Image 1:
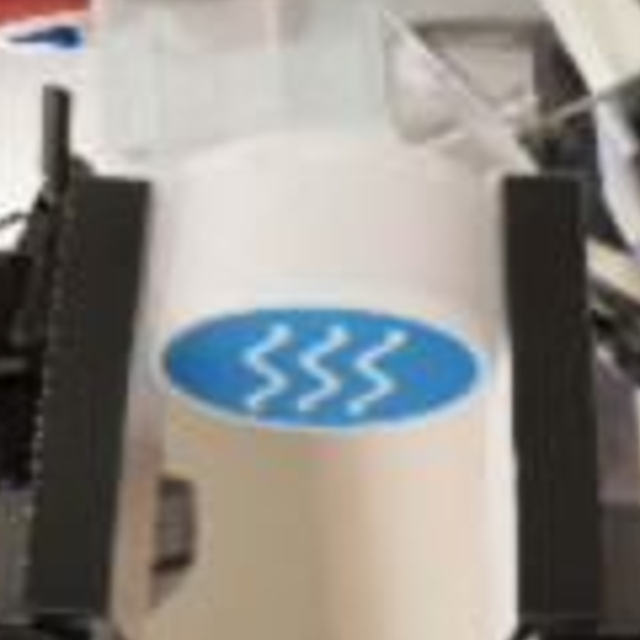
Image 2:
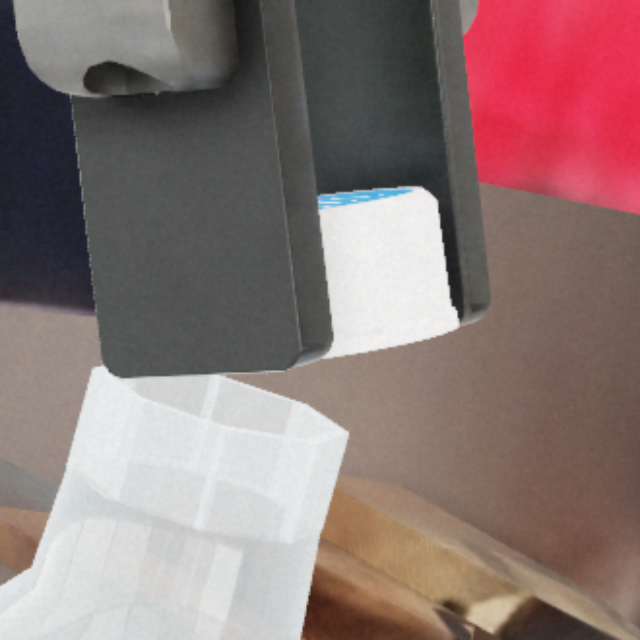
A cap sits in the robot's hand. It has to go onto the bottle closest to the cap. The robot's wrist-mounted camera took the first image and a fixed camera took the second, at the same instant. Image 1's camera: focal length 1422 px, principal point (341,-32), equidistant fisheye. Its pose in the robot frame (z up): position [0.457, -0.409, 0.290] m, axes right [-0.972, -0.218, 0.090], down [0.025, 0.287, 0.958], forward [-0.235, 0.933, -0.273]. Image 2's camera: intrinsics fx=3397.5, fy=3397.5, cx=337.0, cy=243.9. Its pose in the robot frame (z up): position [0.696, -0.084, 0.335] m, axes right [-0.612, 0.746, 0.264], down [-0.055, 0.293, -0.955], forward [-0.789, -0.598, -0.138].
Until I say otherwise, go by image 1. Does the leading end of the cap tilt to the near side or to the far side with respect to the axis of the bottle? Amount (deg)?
far side, 23°
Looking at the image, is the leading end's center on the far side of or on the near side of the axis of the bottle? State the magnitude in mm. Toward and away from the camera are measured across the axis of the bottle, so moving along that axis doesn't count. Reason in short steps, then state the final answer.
Image 1: leading end at (326,226), bottle at (254,147)
Image 2: leading end at (302,346), bottle at (221,400)
Let g be the gap along the axis, d the offset away from image 1's camera, and s the offset to the right in image 1
s ≈ 5.6 mm
In image 1 it looks 7.5 mm out along the axis: 0.99 g + 0.16 d = 7.5
In image 2 it looks 6.4 mm across the axis (right is positive): 0.89 d + 0.46 s = 6.4
Solving: g = 6.9 mm, d = 4.3 mm
=> far side, 4.3 mm
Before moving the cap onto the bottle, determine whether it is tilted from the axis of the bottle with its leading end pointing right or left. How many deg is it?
right, 7°
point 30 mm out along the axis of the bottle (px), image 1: (284,495)
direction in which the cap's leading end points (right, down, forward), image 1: [0.02, -0.78, 0.62]
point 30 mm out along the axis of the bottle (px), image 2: (300,110)
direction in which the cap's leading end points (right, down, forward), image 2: [0.13, 0.99, 0.06]
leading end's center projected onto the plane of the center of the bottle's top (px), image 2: (283,411)
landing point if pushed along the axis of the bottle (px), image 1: (319,149)
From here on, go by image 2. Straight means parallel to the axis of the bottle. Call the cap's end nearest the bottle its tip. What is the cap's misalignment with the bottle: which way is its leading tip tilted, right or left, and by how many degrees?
Right, 23 degrees
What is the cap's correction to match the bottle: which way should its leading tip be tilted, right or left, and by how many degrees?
Left, 23 degrees
